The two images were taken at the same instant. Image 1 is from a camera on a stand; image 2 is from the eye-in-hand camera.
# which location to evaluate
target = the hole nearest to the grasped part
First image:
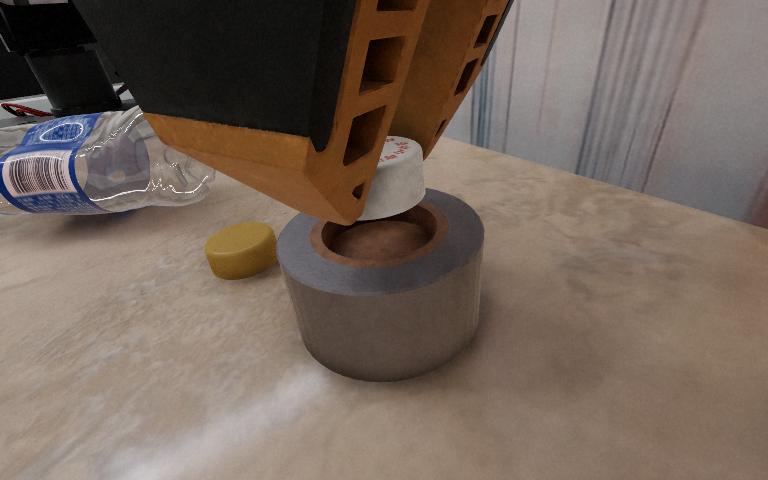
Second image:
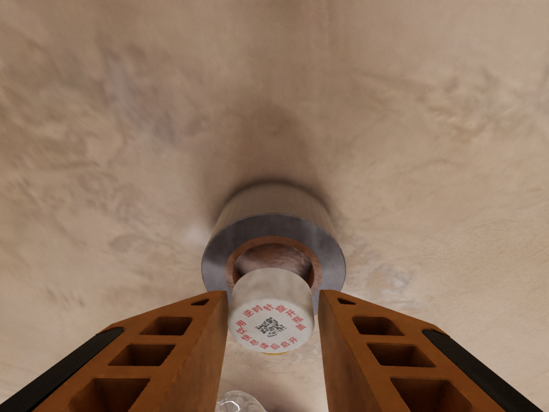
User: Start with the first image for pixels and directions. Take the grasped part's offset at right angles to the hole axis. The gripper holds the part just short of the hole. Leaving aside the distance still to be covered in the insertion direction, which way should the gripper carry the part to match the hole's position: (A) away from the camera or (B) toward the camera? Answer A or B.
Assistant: B
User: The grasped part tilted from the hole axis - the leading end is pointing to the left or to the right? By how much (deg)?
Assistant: Right, 1°
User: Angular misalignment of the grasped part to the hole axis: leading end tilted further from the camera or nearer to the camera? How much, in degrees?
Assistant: Nearer, 1°
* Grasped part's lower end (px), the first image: (371, 195)
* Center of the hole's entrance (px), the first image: (378, 226)
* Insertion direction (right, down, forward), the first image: [0.09, 0.84, 0.53]
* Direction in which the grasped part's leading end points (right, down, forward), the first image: [0.11, 0.85, 0.51]
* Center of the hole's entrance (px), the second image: (273, 276)
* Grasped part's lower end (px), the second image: (272, 297)
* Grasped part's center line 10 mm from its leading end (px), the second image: (271, 320)
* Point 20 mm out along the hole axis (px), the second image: (272, 317)
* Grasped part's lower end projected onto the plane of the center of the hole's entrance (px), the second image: (272, 279)
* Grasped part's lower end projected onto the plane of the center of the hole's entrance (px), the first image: (374, 224)
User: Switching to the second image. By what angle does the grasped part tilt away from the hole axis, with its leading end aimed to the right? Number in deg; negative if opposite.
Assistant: 0
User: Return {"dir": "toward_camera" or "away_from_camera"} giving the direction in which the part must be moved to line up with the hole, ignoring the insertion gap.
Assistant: {"dir": "toward_camera"}
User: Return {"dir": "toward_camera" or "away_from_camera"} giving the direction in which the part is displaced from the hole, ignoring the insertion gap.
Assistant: {"dir": "away_from_camera"}
